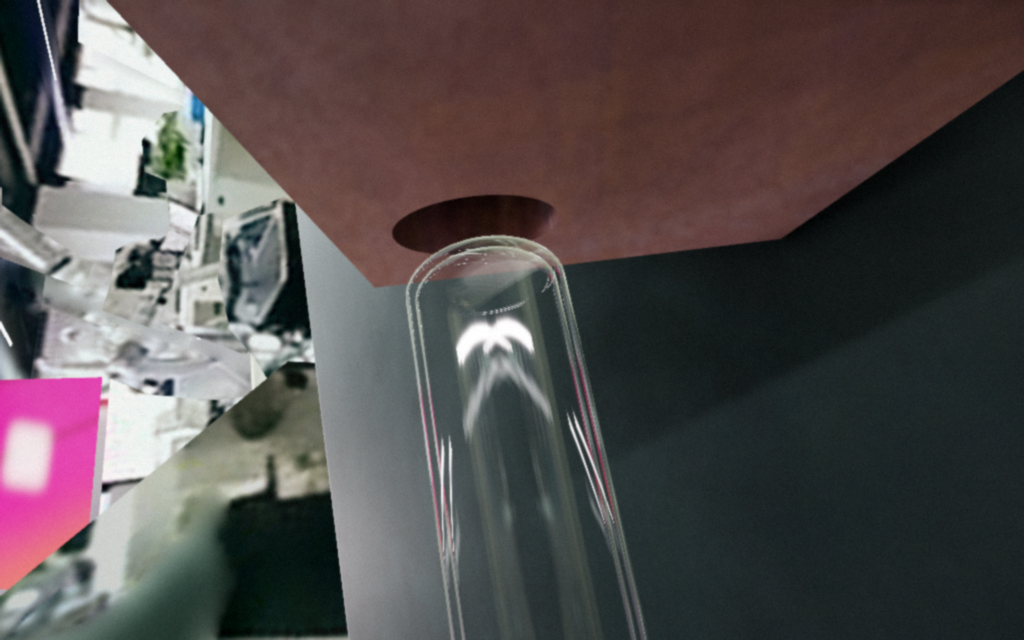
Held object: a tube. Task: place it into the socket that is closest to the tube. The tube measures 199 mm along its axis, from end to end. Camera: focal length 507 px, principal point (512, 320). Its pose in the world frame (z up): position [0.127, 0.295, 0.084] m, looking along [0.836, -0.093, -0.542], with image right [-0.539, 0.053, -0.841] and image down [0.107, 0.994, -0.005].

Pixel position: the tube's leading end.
(478, 246)

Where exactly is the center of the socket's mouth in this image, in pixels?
(476, 228)

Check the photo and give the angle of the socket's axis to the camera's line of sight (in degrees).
67

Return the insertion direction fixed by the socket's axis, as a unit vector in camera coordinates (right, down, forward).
[-0.13, -0.97, 0.21]

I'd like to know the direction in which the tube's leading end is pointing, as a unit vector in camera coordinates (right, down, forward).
[-0.18, -0.94, 0.28]

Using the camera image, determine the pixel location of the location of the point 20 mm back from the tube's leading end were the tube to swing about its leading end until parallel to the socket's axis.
(496, 400)

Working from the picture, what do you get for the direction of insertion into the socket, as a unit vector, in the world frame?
[0.14, -0.99, 0.00]

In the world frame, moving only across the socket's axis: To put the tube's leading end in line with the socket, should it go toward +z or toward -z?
+z

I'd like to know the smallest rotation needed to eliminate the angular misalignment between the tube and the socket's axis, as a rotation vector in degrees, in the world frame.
[0, 0, -5]

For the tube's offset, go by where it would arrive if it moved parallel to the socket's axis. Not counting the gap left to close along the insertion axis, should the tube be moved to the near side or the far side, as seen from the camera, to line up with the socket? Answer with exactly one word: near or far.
near

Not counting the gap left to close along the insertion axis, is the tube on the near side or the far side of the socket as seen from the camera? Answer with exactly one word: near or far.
far

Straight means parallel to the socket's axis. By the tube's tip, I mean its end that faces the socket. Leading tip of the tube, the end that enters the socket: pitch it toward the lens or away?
Toward the lens

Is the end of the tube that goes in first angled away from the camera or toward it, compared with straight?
away
